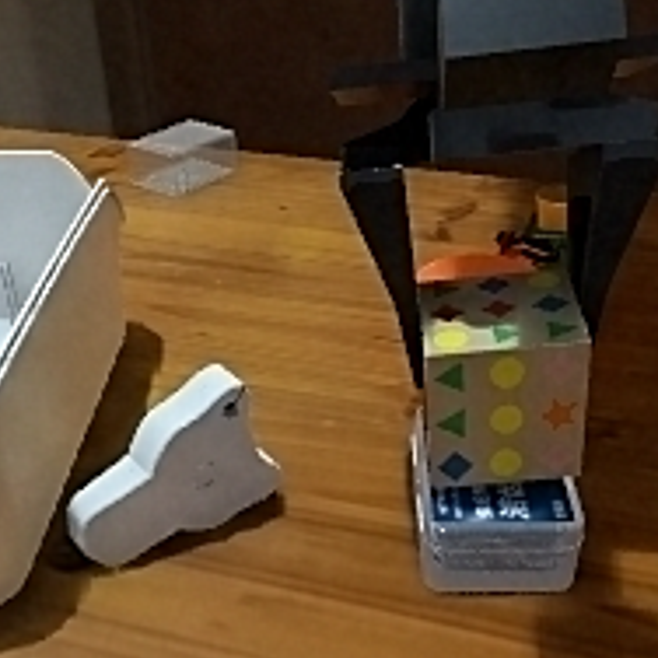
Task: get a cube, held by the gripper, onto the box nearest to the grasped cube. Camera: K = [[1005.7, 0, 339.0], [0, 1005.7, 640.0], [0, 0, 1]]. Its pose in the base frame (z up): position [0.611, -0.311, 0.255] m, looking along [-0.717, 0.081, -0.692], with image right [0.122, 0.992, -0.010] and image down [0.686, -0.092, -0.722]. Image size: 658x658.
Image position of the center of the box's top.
(494, 460)

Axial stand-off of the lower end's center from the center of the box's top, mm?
8 mm

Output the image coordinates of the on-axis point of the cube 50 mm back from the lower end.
(498, 322)

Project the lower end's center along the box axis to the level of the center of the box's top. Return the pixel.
(495, 459)

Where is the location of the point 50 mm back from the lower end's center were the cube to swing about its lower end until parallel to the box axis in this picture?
(511, 320)

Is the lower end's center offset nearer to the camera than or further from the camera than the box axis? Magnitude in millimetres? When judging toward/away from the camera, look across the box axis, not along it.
Unclear from this view: somewhere between 7 mm nearer and 4 mm further. I'd look again from closer, or from another side.

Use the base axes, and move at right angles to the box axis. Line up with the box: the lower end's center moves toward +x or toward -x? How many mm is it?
Hard to tell from this view: probably between 8 mm -x and 2 mm +x. I'd look again from closer, or from another side.

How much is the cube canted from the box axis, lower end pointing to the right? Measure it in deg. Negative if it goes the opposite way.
5

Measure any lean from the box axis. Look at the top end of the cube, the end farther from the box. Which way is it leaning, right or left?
Left

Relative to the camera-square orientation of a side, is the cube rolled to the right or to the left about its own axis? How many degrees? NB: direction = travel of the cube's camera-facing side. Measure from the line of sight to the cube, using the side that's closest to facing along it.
right, 6°

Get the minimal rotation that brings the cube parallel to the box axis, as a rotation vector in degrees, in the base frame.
[-5, 0, 0]

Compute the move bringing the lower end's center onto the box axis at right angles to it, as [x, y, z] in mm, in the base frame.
[0.5, -0.5, 0.0]

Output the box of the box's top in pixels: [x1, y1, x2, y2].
[414, 401, 588, 530]

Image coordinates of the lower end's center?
(497, 441)

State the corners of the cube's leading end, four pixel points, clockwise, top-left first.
(423, 409), (558, 397), (580, 477), (431, 489)

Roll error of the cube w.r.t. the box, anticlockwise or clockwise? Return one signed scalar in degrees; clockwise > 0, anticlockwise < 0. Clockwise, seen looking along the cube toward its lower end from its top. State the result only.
0

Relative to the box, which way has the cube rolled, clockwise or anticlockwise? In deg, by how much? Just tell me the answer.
0°
